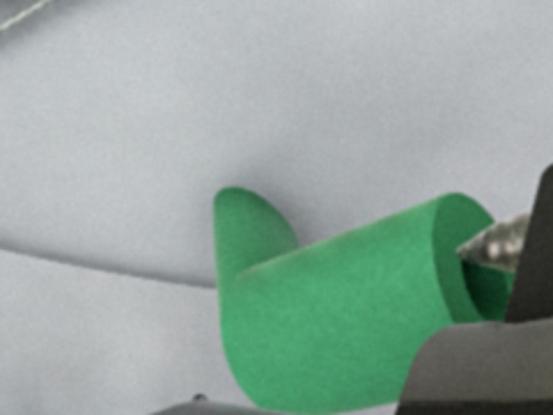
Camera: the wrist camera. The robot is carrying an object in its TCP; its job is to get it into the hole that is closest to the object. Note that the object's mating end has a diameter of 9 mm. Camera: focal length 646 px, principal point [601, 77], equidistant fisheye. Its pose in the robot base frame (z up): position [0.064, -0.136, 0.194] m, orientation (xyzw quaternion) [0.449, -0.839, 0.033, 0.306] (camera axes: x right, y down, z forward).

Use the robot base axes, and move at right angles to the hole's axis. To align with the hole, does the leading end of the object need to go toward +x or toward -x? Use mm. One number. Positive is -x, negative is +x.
+11.3
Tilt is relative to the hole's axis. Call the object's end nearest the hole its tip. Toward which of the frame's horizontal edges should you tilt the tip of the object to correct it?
Toward the bottom edge
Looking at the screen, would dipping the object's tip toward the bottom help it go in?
Yes
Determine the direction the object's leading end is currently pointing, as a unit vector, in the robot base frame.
[0.03, 0.73, -0.69]
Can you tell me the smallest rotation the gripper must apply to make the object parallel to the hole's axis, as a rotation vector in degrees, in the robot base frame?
[11, 1, 1]
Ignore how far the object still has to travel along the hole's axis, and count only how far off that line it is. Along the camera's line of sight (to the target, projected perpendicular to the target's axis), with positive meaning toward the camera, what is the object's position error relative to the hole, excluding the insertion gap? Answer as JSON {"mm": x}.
{"mm": 11.2}
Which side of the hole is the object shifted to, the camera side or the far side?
The camera side, 11.2 mm.
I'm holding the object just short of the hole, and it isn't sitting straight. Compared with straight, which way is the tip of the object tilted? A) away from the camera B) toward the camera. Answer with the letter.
A
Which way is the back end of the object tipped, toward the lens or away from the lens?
Toward the lens
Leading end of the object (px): [458, 253]
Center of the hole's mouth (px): [486, 282]
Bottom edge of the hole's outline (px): [502, 325]
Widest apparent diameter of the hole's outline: 93 px
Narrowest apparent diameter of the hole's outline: 40 px
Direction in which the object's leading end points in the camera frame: [-0.92, 0.26, 0.31]
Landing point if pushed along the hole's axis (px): [442, 259]
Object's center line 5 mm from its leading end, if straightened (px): [489, 243]
